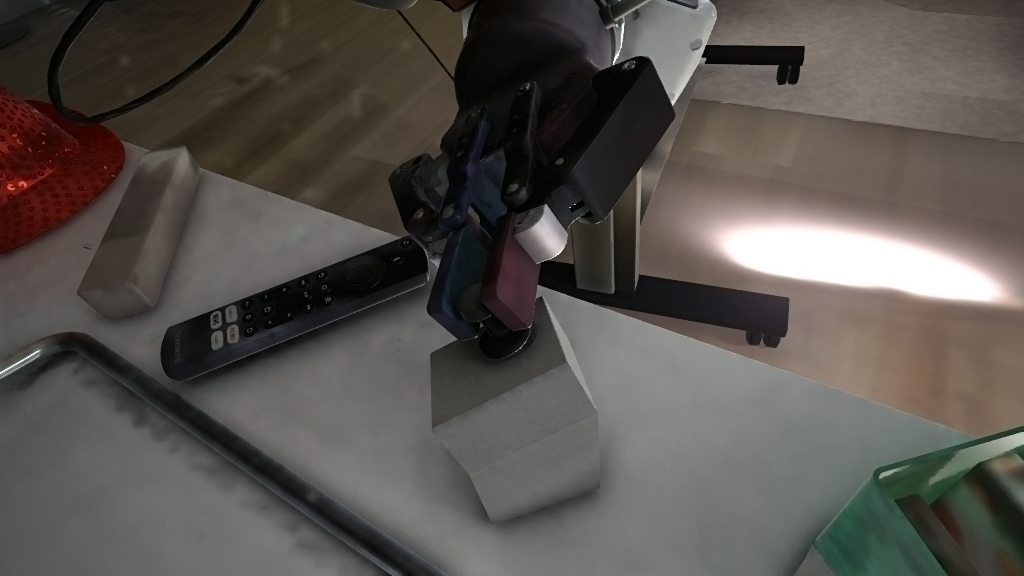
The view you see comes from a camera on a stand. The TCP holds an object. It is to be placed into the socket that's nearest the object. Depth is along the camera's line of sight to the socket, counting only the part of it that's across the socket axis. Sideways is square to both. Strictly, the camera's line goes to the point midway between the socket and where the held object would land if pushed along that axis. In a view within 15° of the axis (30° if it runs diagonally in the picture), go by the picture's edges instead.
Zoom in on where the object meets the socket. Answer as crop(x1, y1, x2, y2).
crop(440, 270, 580, 410)
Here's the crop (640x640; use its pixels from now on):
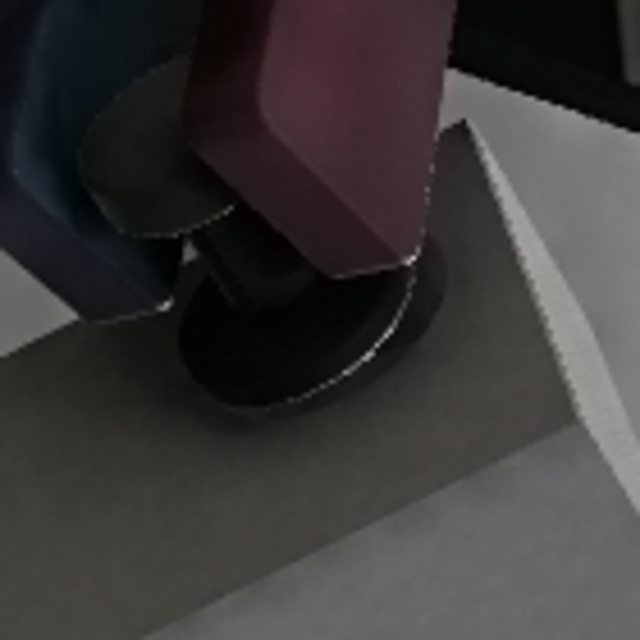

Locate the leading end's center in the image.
(303, 318)

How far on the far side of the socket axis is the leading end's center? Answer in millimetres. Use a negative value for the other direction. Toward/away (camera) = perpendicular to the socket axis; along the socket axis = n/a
-1.0

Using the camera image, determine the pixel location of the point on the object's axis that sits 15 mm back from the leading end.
(212, 182)

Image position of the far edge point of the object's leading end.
(265, 259)

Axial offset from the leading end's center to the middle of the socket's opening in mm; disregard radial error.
1.7 mm

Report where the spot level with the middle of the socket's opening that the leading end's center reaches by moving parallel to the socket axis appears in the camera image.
(313, 332)

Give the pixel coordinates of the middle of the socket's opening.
(324, 316)

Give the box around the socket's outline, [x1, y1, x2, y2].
[204, 221, 447, 418]

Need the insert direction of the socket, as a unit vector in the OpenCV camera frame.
[0.45, 0.74, 0.50]

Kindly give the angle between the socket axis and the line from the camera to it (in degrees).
55.4

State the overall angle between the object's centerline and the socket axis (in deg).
0.7
